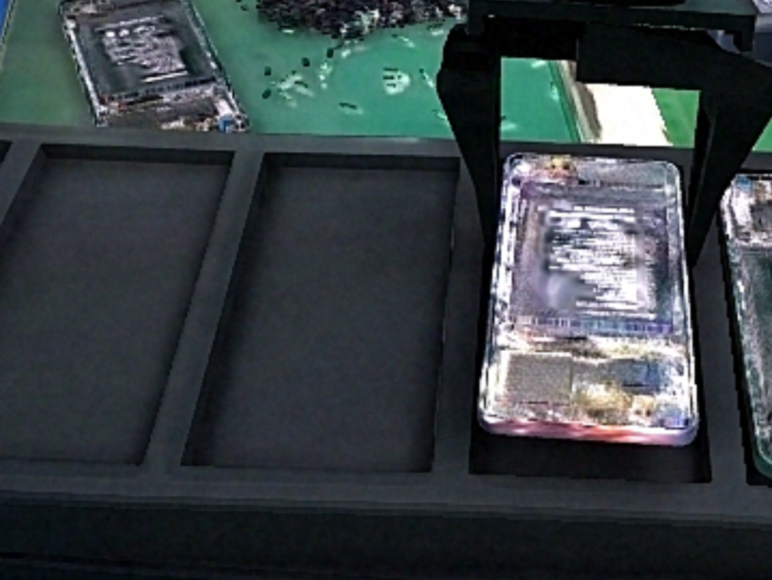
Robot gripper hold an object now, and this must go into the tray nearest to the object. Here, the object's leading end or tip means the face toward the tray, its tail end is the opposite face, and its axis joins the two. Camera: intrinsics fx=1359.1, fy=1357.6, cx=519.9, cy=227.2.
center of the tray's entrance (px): (587, 301)
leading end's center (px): (589, 288)
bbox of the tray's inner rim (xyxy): [464, 158, 714, 486]
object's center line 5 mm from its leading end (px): (590, 278)
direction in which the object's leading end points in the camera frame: [-0.04, 0.81, 0.59]
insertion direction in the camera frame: [-0.04, 0.77, 0.64]
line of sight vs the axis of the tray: 47.4°
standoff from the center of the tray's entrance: 6.6 mm
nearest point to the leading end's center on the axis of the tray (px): (588, 288)
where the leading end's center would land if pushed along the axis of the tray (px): (588, 301)
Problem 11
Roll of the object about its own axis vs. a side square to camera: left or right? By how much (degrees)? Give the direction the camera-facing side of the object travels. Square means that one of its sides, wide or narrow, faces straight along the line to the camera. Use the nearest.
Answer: 2.5° right
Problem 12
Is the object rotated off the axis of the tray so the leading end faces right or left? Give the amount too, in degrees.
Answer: 0.4° right
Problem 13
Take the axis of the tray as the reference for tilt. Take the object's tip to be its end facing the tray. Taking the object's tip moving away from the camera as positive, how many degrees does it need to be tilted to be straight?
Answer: 3.7°
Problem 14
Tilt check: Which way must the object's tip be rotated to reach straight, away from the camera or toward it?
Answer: The tip must be rotated 3.7° away from the camera.
